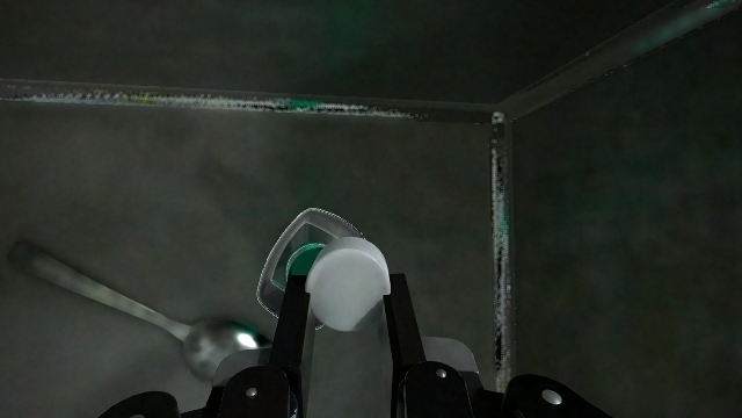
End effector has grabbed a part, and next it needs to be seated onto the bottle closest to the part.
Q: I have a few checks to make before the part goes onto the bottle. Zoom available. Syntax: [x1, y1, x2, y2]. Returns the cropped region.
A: [240, 170, 450, 380]
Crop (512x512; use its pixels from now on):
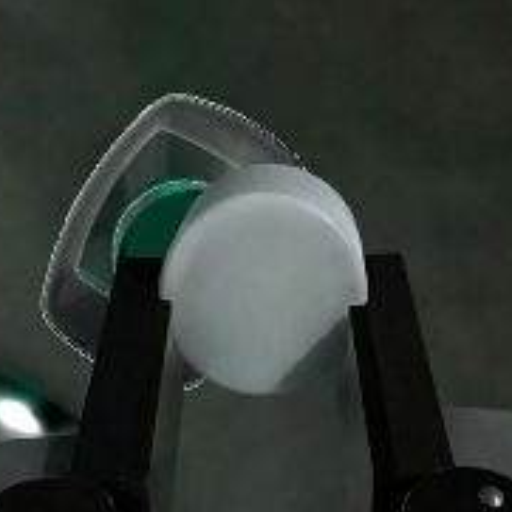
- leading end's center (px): [269, 253]
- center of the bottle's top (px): [194, 267]
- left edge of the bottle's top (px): [115, 269]
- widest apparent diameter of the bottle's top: 159 px
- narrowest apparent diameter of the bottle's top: 151 px
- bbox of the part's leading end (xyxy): [177, 163, 361, 342]
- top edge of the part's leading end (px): [269, 163]
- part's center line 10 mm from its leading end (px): [266, 276]
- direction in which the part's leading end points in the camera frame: [-0.01, -0.11, 0.99]
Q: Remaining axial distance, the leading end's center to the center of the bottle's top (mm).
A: Can't tell exactly from nearly end-on: probably 0 to 10 mm. A look from the side would settle it.
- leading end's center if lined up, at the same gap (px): [198, 272]
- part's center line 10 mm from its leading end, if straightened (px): [283, 264]
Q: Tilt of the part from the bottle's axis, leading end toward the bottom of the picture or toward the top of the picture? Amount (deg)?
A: 8 deg up
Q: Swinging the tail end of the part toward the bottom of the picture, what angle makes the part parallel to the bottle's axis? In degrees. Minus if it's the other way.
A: -8
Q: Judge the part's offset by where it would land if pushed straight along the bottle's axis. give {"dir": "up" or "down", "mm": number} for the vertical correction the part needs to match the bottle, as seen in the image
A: {"dir": "down", "mm": 2.1}
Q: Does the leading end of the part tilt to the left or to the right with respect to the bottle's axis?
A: right
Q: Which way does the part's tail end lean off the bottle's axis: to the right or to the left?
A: left
